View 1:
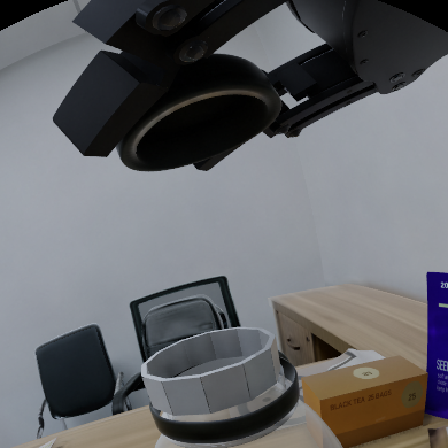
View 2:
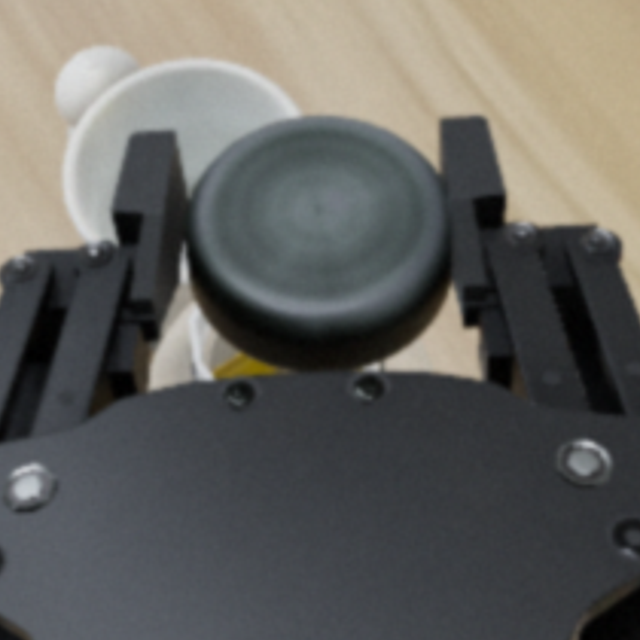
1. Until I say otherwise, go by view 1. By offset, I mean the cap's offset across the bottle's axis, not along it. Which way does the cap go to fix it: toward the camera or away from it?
Toward the camera, 4 mm.
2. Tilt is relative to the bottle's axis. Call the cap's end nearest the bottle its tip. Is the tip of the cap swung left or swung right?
It's swung right.
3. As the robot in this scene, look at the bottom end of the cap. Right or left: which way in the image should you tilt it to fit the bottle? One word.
left
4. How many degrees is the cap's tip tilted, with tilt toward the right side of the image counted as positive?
9°
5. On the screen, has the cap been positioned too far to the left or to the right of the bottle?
It has been positioned too far to the right.
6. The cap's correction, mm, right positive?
-13 mm
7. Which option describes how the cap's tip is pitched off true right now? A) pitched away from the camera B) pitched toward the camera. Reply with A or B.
B
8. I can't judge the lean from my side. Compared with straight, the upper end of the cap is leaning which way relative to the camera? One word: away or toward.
away
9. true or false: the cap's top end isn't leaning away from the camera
false
